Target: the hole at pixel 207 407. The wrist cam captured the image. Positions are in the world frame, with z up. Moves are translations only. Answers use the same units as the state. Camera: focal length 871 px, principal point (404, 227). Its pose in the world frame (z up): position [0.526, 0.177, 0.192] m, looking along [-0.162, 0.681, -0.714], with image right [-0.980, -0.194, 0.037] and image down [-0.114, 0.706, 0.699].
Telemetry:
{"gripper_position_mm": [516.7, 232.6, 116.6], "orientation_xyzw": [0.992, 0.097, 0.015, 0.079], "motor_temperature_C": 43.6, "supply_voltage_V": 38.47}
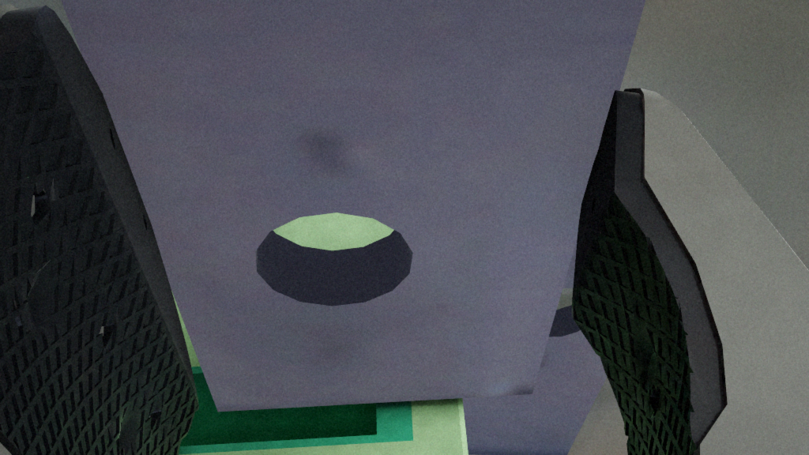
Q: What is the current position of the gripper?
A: [516.7, 232.6, 116.6]
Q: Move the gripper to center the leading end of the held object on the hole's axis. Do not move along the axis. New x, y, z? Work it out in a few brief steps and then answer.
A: Now at [516.7, 232.6, 116.6]
Move by [26.1, 6.4, 1.7]
x: 516.7 + 26.1 = 542.8
y: 232.6 + 6.4 = 239.0
z: 116.6 + 1.7 = 118.3
Answer: [542.8, 239.0, 118.3]
